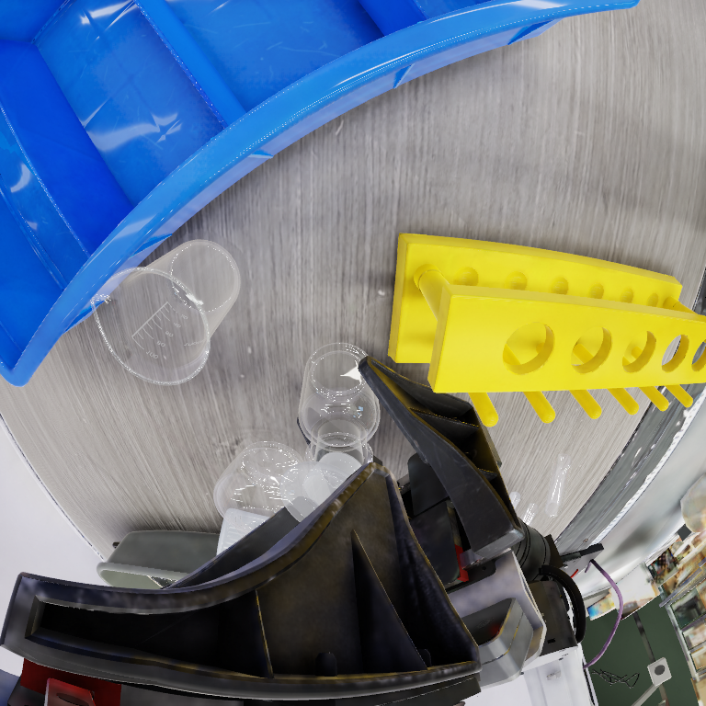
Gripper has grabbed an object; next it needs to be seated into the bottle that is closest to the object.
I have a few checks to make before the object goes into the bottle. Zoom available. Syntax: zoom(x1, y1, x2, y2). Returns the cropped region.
zoom(270, 400, 400, 530)
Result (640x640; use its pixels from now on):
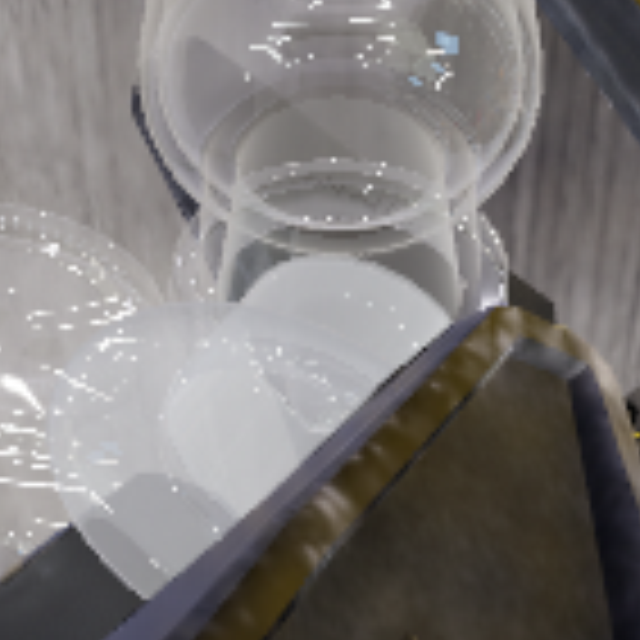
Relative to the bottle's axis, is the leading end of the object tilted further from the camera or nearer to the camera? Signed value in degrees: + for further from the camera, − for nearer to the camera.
11
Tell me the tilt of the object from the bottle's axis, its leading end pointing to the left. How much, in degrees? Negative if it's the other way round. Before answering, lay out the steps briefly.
Leading end at (353, 351)
10 mm back along its center line: (313, 421)
If it were straight, that would be at (354, 440)
The difference has a component of 40.6 px to the left
At about 11.9 px/mm, that's 40.6 / 11.9 = 3.4 mm
Its back end leans asin(3.4 / 10) = 20° that way, so its leading end points to the right
Answer: -20
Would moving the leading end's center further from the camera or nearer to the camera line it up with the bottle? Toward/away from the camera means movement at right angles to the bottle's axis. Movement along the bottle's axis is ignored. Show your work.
Leading end at (353, 351), bottle at (338, 305)
Gap along the axis ≈ 12.3 mm
Pushed straight in, it lands at (353, 252)
Its miss has a component of 52.9 px nearer to the camera
Scale that way ≈ 6.92 px/mm
Offset = 52.9 / 6.92 = 7.6 mm
Answer: Further
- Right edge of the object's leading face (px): (470, 377)
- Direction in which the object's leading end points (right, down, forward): [0.31, -0.32, 0.89]
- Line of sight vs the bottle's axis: 49°
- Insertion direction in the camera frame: [-0.03, -0.51, 0.86]
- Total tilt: 22°
